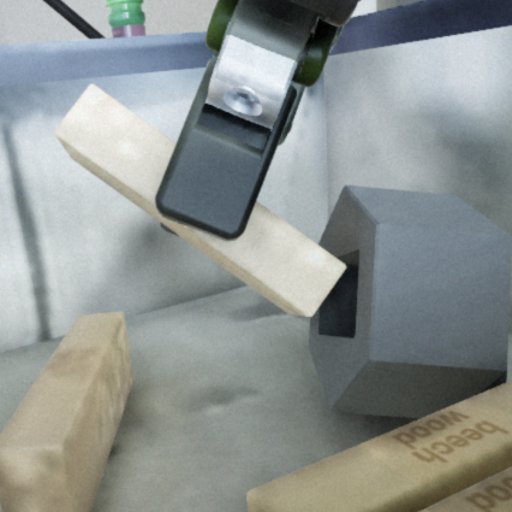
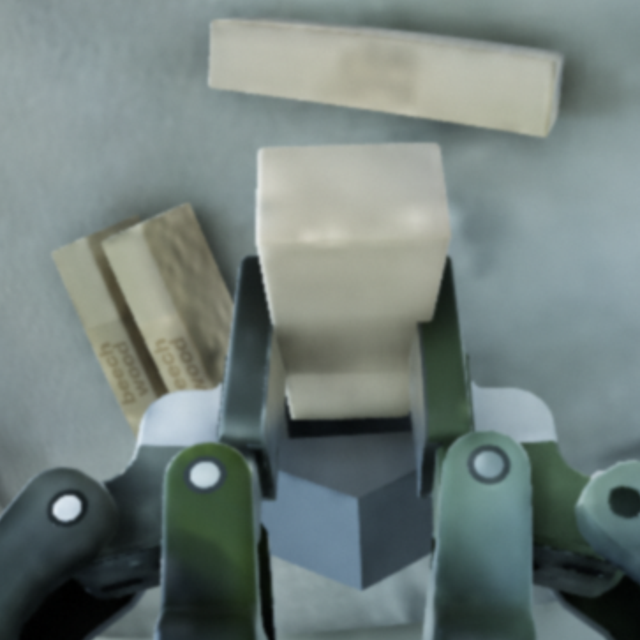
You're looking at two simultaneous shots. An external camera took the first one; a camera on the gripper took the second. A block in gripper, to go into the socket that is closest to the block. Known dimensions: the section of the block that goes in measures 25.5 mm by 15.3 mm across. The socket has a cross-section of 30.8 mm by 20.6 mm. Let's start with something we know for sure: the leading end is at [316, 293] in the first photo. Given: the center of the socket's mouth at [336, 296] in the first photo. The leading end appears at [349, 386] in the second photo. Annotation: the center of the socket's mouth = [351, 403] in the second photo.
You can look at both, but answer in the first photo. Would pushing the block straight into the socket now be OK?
Not yet. Swing the block's back end 31.5° toward the bottom of the picture and 2.1° to the near side, pivoting on its leading end. Twist it 2.1° counterclockwise, as seen from its back end. Then push it straight in.

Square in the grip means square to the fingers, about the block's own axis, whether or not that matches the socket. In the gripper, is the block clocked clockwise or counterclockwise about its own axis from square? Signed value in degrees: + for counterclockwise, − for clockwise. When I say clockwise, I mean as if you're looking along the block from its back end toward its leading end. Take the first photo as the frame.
+1.0

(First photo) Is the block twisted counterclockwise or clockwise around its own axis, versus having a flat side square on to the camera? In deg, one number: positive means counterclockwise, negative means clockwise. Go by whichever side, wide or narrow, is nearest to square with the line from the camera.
+9.5
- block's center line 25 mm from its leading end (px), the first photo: [237, 235]
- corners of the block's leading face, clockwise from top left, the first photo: [320, 271], [349, 266], [311, 318], [289, 316]
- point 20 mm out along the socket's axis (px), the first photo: [259, 290]
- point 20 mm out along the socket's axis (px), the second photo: [347, 329]
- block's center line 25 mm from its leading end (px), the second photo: [346, 341]
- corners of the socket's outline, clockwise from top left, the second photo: [282, 378], [416, 370], [426, 429], [279, 439]
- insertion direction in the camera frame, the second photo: [0.07, 0.89, 0.44]
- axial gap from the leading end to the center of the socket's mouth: 5 mm
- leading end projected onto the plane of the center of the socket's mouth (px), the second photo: [350, 404]
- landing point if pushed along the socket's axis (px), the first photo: [337, 294]
